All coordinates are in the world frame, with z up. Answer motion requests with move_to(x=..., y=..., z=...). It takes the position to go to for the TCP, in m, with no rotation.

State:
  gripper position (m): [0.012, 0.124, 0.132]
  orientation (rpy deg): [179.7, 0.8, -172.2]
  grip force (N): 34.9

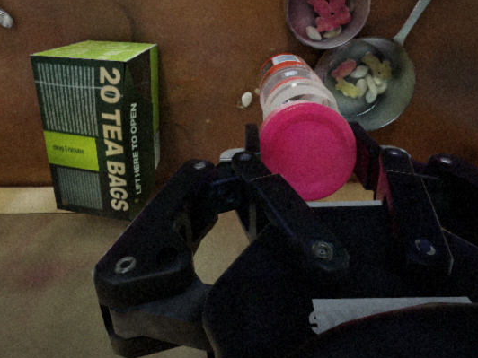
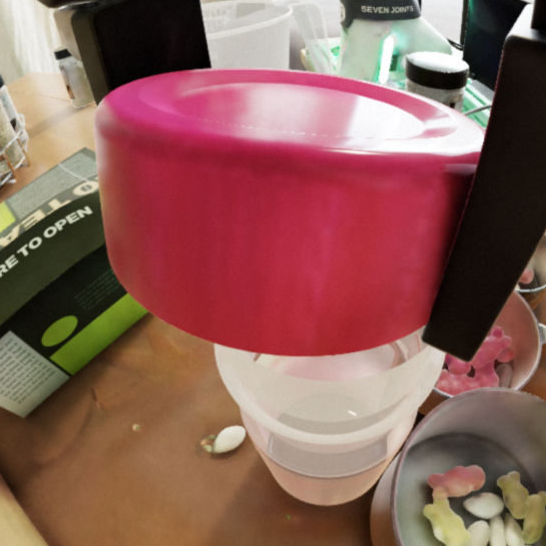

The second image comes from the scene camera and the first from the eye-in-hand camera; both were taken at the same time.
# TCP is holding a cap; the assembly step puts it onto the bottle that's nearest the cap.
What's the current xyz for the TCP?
[0.012, 0.124, 0.132]
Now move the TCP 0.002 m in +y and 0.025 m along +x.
move_to(x=0.037, y=0.126, z=0.132)
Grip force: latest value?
34.9 N
